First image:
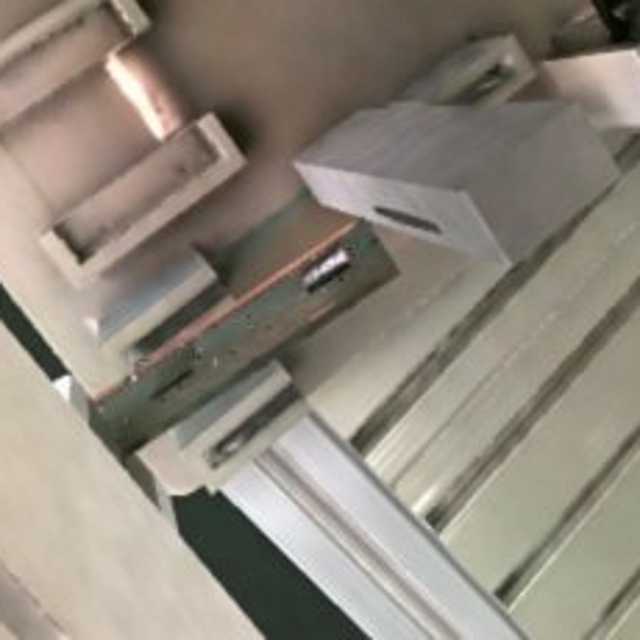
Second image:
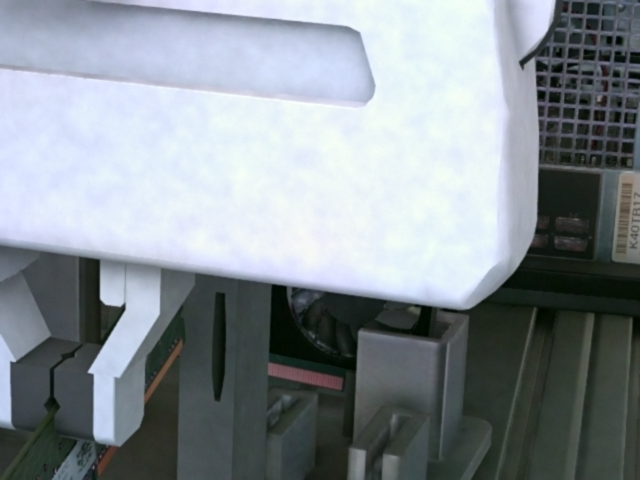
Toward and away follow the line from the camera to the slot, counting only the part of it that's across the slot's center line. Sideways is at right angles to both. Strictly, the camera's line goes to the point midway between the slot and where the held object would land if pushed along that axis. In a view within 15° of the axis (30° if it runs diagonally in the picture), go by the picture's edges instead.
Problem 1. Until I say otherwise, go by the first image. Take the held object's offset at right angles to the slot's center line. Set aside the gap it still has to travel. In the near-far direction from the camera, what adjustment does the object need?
Move it farther from the camera.

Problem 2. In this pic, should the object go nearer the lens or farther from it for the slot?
Farther

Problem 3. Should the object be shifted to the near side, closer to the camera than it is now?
No

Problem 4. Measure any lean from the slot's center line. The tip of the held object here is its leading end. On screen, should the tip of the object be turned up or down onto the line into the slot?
up

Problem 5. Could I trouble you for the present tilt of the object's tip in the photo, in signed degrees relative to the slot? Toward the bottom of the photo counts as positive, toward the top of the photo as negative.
+4°

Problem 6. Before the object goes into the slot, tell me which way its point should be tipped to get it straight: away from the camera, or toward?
Away

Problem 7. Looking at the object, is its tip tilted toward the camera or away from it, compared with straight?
toward

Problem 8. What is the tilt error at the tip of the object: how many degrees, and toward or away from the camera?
14° toward the camera
